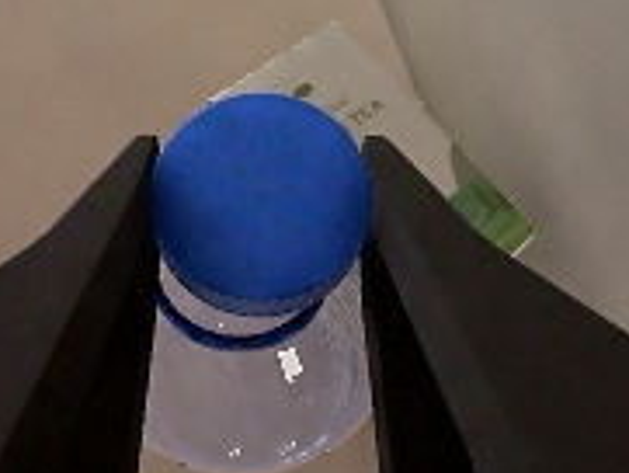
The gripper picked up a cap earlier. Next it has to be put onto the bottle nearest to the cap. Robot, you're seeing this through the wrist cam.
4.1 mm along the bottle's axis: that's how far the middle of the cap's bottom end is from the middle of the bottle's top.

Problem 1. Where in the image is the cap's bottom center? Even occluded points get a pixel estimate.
(259, 215)
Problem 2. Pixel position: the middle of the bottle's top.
(238, 236)
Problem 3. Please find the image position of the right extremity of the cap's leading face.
(364, 214)
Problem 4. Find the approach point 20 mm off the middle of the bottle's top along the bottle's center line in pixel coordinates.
(237, 186)
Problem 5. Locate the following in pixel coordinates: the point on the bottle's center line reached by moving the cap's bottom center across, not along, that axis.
(238, 227)
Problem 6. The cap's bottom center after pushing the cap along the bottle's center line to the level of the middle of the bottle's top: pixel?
(259, 224)
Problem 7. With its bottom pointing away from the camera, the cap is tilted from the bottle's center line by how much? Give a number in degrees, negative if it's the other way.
5
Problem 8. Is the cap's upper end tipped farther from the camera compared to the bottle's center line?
No
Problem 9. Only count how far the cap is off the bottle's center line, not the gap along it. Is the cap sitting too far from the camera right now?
Yes
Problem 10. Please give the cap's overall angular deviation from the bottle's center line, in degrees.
5 deg
